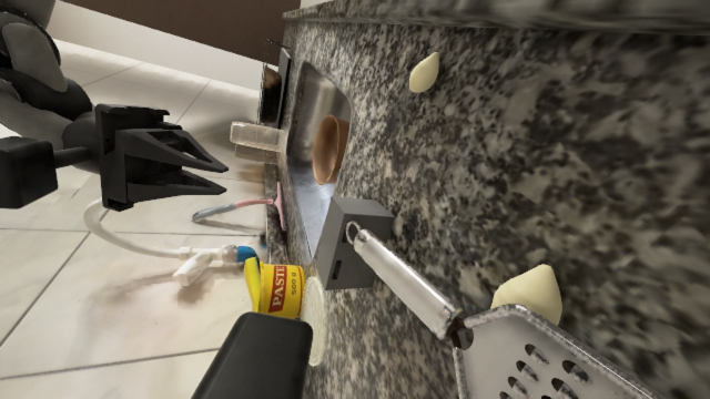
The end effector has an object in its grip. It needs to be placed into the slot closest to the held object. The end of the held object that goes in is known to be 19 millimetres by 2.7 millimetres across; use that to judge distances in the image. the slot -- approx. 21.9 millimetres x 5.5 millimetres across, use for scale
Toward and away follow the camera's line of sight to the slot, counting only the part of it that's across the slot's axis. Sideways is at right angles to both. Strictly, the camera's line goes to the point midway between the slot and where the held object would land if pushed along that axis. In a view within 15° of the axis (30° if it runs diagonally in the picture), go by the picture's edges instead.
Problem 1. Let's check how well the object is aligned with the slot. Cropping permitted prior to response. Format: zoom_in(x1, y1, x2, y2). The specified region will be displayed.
zoom_in(310, 170, 430, 290)
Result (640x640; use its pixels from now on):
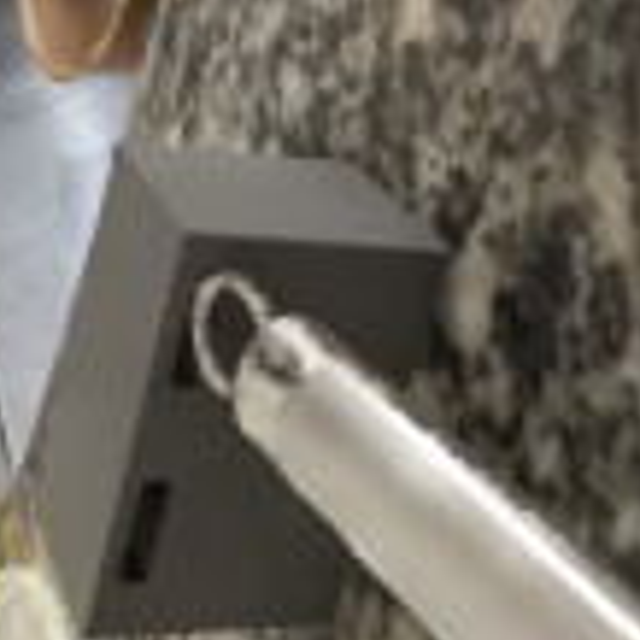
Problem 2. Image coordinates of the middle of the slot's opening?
[197, 330]
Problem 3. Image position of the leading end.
[197, 301]
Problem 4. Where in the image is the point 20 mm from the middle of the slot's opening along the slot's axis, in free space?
[240, 396]
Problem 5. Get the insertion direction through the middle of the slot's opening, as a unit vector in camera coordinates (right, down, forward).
[-0.36, -0.38, 0.85]
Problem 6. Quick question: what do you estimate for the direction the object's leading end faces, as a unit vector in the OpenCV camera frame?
[-0.49, -0.35, 0.80]
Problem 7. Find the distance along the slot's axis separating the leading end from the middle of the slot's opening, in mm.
0.2 mm
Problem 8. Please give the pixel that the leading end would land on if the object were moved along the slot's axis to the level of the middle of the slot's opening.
[197, 300]
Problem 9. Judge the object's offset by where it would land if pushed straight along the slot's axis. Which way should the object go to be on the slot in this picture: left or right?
left
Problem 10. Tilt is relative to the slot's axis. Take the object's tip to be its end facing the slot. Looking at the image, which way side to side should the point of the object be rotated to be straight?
Right
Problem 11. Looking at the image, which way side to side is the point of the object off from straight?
Left
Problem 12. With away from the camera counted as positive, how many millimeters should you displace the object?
5.0 mm
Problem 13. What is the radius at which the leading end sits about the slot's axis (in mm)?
5.7 mm
